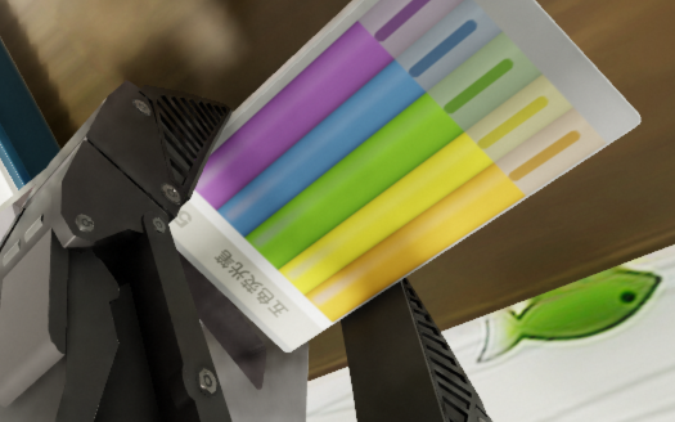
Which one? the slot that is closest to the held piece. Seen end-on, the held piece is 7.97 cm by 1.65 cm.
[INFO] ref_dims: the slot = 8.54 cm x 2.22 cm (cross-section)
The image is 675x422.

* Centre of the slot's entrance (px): [201, 291]
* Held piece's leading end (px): [214, 273]
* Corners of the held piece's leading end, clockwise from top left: [146, 193], [286, 327], [286, 357], [133, 212]
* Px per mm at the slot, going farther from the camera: 1.4
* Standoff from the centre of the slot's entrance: 9.3 mm
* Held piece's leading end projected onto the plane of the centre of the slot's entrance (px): [196, 282]
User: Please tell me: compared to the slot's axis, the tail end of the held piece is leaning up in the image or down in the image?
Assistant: Up
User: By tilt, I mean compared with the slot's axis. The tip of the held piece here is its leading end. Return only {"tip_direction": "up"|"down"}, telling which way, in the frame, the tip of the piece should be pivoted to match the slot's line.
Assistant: {"tip_direction": "up"}
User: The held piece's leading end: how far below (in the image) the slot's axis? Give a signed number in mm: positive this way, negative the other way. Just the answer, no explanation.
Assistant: -3.9
